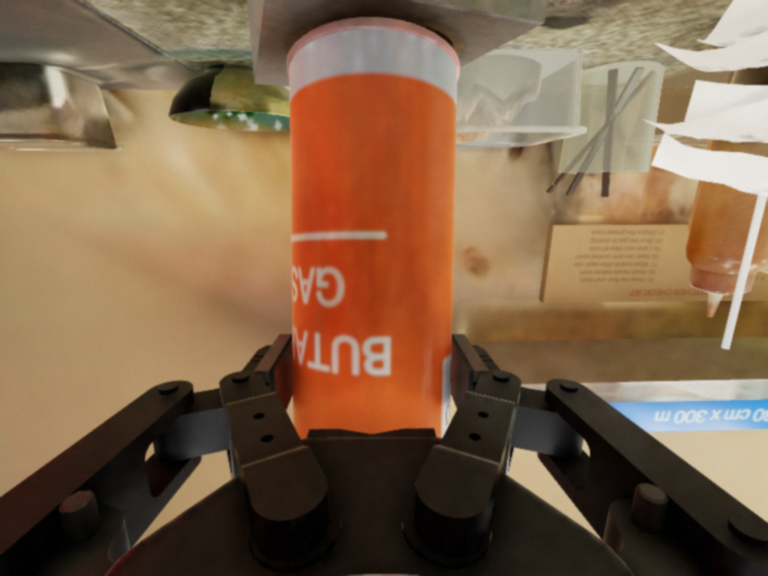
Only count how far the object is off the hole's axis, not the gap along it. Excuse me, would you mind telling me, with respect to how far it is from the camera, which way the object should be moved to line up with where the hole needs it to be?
Farther from the camera
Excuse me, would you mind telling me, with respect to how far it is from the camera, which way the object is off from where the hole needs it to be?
Too near the camera
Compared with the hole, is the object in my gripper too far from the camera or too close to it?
It's too close to the camera.
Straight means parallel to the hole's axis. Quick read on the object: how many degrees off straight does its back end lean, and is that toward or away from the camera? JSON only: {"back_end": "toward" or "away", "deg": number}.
{"back_end": "toward", "deg": 12}
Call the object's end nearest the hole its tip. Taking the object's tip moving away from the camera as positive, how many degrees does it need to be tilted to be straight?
-12°
